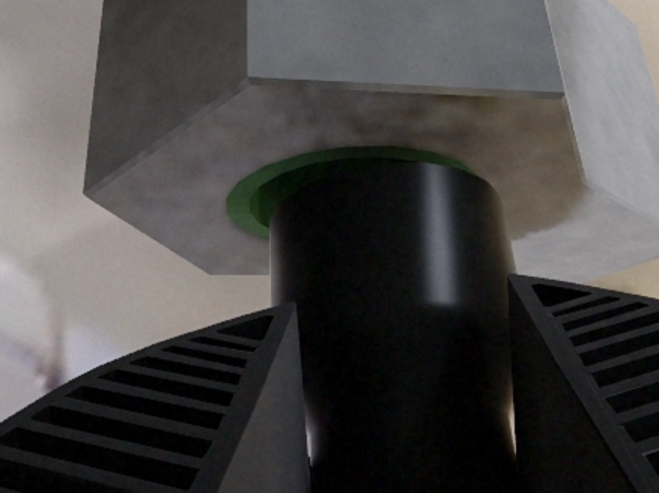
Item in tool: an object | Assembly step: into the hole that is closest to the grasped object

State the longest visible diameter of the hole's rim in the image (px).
209 px

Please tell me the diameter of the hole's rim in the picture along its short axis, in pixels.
81 px

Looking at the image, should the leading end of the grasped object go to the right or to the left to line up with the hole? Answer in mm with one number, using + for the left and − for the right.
4

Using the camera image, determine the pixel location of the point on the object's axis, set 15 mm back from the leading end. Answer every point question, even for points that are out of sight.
(401, 357)

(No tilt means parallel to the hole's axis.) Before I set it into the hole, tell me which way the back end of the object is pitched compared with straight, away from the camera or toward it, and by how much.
Toward the camera by 6°

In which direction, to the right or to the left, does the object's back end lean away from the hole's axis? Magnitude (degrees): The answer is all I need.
right, 1°

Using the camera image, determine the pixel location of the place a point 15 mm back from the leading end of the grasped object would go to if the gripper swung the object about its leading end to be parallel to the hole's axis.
(399, 362)

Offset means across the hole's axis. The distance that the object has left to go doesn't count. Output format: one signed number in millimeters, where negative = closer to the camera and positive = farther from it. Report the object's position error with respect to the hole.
-12

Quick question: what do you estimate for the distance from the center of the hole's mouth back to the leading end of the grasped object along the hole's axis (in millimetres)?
8 mm

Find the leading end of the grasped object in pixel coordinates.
(386, 224)

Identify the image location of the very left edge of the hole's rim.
(249, 211)

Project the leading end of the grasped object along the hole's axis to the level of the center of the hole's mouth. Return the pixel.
(380, 159)

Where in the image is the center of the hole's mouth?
(354, 203)
